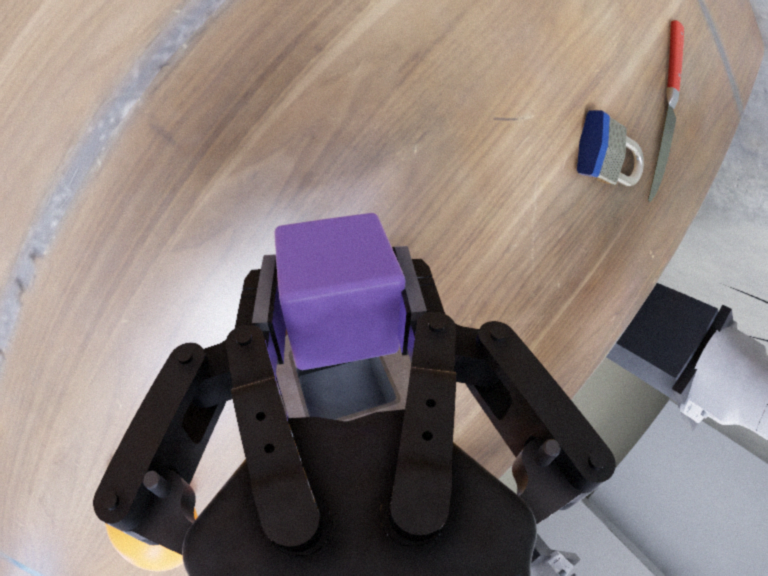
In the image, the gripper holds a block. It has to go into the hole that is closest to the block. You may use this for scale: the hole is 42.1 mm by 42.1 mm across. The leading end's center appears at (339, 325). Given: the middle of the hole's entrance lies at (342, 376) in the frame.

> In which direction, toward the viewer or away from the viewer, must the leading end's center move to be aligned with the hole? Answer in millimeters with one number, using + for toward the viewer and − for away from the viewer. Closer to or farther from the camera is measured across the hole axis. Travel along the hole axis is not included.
4
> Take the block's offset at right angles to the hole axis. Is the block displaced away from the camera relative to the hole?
Yes
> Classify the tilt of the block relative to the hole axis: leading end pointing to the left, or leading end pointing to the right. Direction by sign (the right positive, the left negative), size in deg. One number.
1
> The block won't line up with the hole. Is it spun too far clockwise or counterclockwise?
It's spun 6° too far clockwise.
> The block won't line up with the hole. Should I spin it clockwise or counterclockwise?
Spin it 6° counterclockwise.
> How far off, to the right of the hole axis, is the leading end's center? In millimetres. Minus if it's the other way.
1
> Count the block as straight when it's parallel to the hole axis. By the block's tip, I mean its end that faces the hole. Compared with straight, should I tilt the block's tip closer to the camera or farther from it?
Farther from the camera.
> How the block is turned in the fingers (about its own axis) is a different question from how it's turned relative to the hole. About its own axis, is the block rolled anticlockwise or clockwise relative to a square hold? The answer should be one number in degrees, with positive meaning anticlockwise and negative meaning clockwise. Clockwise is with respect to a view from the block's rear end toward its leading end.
7
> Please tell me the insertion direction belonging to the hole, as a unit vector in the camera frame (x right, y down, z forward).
[-0.05, 0.67, 0.74]
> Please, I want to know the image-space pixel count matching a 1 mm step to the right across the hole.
2.0
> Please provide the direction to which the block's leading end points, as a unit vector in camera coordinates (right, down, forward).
[-0.03, 0.71, 0.70]
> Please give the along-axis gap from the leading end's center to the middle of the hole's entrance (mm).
37 mm
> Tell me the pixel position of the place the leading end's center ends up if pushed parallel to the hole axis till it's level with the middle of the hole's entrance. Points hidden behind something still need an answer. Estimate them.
(343, 369)
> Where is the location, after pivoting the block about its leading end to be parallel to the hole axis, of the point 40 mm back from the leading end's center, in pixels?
(335, 255)
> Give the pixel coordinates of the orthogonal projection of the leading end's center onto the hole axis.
(338, 332)
